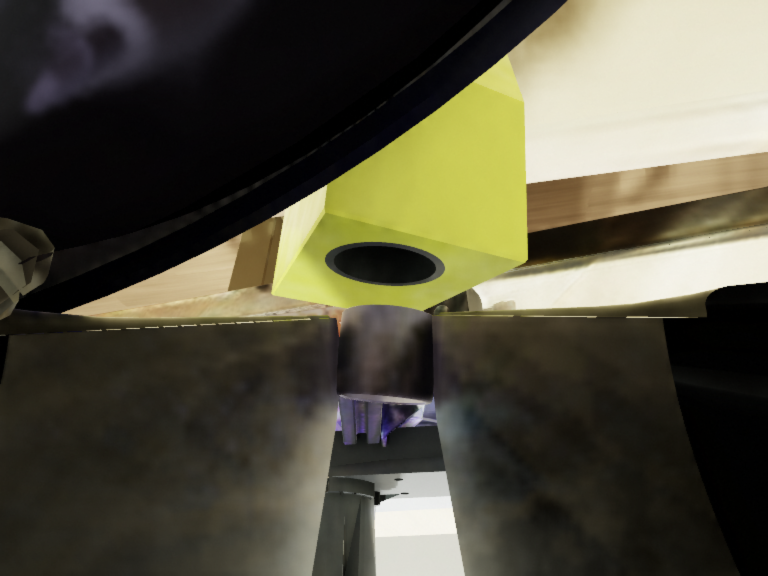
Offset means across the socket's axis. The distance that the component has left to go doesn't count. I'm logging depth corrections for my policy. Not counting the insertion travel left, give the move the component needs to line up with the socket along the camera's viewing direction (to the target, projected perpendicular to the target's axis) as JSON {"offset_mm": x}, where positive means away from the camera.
{"offset_mm": -5.1}
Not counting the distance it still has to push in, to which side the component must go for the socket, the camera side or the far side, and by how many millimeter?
To the camera side, 5.1 mm.
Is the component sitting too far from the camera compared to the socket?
Yes
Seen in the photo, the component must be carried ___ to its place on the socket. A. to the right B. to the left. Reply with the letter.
B
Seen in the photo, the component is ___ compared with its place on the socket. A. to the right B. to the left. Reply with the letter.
A
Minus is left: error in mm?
1.7 mm
